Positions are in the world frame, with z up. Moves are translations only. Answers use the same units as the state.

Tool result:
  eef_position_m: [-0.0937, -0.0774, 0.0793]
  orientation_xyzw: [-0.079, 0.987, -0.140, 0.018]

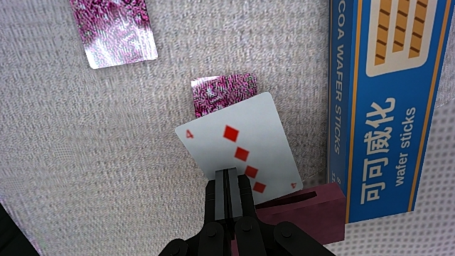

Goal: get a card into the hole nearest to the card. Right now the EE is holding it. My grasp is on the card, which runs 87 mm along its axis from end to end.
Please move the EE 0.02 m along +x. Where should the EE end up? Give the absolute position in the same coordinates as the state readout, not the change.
[-0.0737, -0.0774, 0.0793]

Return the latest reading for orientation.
[-0.079, 0.987, -0.140, 0.018]
